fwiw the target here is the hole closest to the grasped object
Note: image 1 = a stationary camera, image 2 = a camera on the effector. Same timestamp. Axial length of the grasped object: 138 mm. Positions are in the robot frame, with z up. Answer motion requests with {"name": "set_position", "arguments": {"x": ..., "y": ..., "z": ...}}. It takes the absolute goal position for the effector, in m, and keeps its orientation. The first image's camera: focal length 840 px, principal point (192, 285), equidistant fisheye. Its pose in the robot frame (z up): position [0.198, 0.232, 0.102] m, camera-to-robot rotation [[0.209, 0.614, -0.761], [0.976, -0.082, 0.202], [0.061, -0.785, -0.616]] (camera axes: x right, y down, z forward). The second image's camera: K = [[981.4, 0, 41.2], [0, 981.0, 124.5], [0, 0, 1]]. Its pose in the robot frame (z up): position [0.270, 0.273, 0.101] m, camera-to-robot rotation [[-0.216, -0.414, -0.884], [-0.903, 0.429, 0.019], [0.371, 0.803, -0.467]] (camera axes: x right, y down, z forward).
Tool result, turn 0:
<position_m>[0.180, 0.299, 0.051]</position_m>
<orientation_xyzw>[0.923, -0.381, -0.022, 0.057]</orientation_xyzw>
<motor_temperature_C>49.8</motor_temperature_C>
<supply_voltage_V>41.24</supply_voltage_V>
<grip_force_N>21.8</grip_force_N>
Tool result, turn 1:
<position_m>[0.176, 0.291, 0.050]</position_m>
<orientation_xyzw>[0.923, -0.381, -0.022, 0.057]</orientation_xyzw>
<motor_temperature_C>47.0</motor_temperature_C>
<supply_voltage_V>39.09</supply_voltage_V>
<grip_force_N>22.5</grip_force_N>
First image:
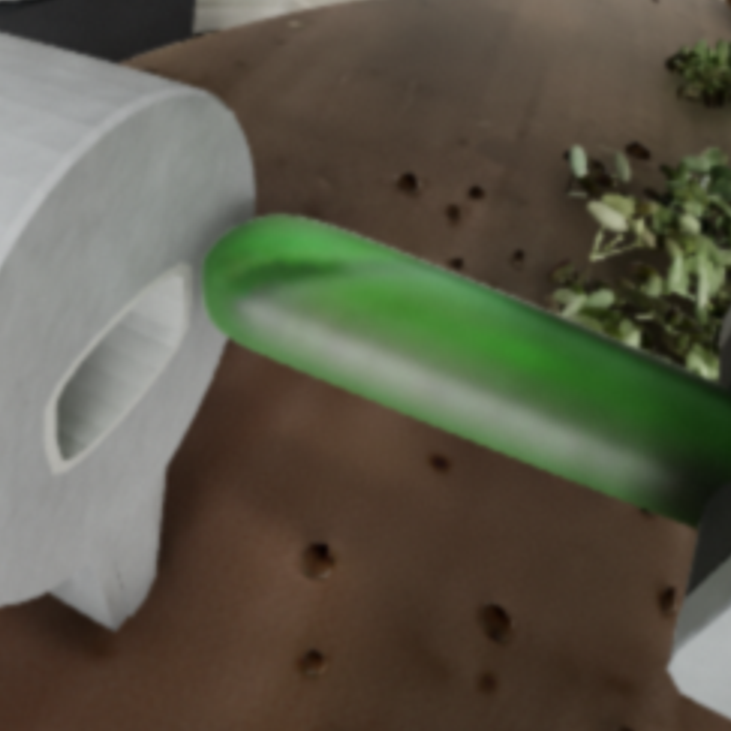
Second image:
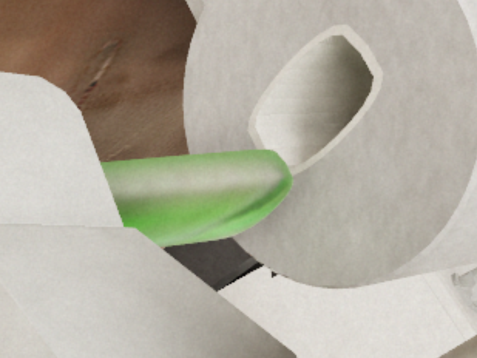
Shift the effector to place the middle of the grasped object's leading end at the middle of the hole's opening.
{"name": "set_position", "arguments": {"x": 0.182, "y": 0.282, "z": 0.043}}
